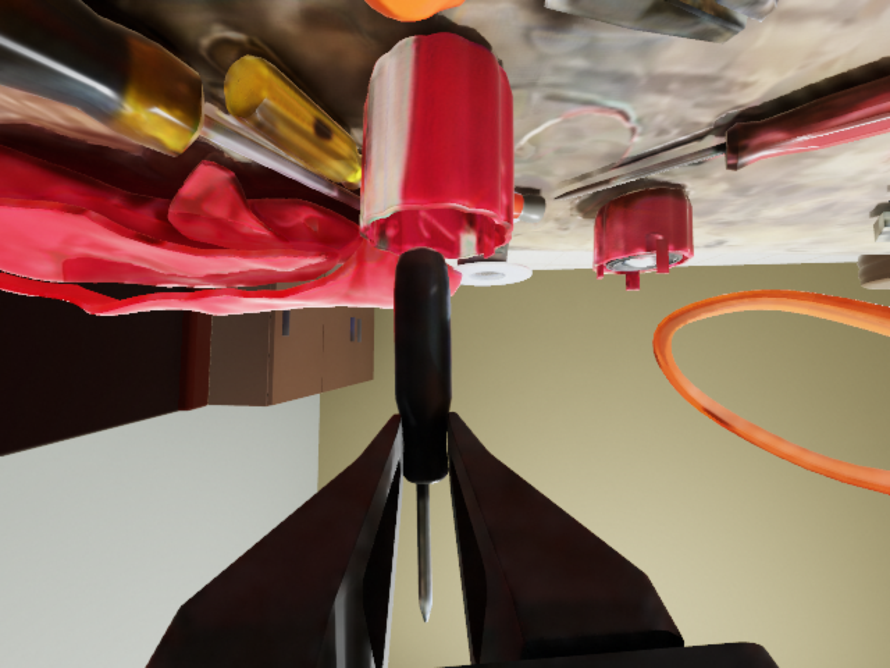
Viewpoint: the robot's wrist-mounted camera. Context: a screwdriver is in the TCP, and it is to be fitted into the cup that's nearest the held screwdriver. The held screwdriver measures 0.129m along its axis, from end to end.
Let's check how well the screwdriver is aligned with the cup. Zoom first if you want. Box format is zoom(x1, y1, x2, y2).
zoom(260, 140, 590, 470)
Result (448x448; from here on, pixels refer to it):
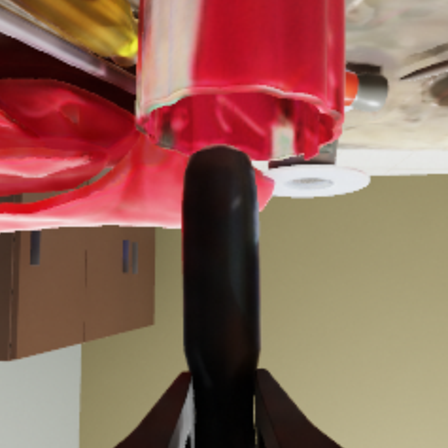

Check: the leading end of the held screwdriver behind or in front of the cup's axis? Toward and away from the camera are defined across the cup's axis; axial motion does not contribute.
behind

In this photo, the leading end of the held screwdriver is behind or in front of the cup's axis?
behind

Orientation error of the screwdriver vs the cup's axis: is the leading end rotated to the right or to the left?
left

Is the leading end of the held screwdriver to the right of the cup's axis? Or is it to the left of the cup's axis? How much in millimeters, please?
left, 5.6 mm

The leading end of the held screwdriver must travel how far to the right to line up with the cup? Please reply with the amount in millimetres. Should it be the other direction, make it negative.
5.6

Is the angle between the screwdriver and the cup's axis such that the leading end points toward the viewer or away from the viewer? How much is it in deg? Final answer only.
away, 0.8°

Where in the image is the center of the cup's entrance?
(241, 133)

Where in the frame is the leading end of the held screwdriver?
(219, 149)

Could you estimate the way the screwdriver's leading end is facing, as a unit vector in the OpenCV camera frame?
[-0.03, -1.00, 0.07]

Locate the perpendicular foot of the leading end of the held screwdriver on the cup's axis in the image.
(241, 136)

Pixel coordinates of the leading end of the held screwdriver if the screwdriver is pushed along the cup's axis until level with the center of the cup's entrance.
(219, 147)
